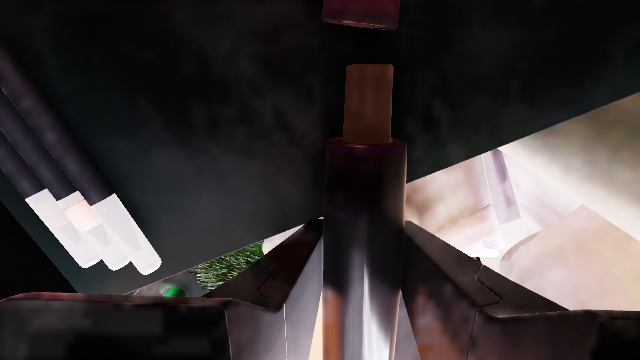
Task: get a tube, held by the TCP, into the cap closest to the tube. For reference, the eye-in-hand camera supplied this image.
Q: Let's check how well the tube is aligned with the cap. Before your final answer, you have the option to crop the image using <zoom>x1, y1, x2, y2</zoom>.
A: <zoom>250, 0, 500, 250</zoom>
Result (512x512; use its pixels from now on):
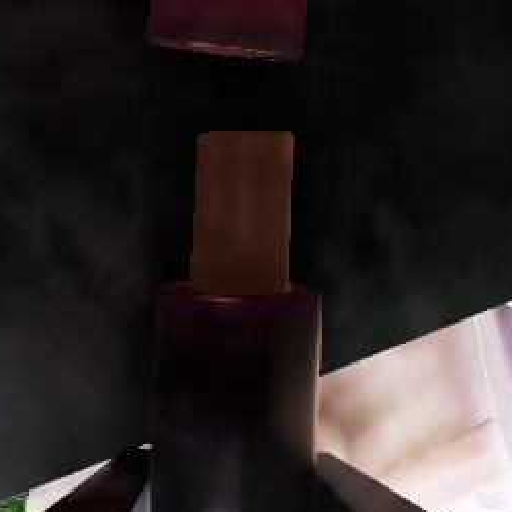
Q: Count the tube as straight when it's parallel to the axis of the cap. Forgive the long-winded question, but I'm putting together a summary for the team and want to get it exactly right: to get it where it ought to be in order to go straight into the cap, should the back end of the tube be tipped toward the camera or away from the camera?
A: Away
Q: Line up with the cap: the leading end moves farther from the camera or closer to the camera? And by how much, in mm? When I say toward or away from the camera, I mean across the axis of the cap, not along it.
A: Can't tell exactly from this view: probably between 6 mm closer and 10 mm farther. I'd look again from closer, or from another side.
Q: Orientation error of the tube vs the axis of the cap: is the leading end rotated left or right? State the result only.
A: left
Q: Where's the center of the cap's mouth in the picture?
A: (222, 51)
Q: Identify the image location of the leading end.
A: (244, 132)
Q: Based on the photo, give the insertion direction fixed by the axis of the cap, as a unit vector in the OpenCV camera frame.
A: [0.11, -0.93, -0.36]
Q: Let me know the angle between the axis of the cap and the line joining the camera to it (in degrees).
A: 87 degrees
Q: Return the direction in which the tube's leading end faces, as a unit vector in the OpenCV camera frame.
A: [0.00, -0.96, -0.27]
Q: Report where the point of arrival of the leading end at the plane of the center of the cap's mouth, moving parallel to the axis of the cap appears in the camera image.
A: (257, 53)
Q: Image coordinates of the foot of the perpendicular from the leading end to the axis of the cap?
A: (212, 127)
